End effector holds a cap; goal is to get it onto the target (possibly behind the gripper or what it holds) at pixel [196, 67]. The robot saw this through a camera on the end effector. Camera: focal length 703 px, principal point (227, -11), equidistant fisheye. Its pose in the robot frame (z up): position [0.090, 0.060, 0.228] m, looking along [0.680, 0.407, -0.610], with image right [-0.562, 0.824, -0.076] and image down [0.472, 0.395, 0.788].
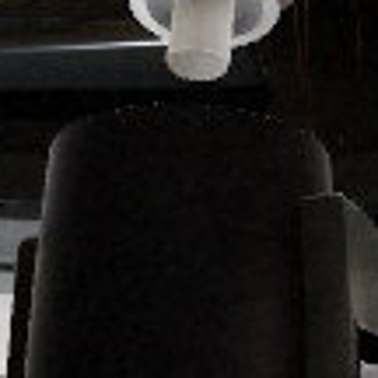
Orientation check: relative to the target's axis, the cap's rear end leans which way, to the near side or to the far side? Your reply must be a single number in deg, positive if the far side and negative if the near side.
1
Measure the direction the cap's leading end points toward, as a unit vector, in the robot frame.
[0.02, -0.06, -1.00]
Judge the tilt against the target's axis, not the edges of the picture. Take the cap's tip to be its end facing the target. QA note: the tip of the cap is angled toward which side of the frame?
Left
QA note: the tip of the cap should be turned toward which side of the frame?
Right
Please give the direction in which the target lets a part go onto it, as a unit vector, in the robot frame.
[0.00, 0.00, -1.00]
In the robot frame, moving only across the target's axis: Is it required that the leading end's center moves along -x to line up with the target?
Yes
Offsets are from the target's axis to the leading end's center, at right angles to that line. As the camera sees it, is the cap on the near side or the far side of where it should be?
the far side
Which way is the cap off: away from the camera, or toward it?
away
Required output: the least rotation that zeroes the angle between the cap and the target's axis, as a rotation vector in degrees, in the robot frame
[4, 1, 0]
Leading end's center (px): (189, 167)
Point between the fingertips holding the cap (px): (190, 220)
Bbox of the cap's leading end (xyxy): [51, 103, 329, 211]
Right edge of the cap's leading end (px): (326, 172)
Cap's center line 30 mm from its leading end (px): (183, 327)
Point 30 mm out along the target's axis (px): (179, 217)
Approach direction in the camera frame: [0.08, -0.79, 0.61]
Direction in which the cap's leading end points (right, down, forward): [0.01, -0.80, 0.60]
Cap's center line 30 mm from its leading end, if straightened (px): (171, 326)
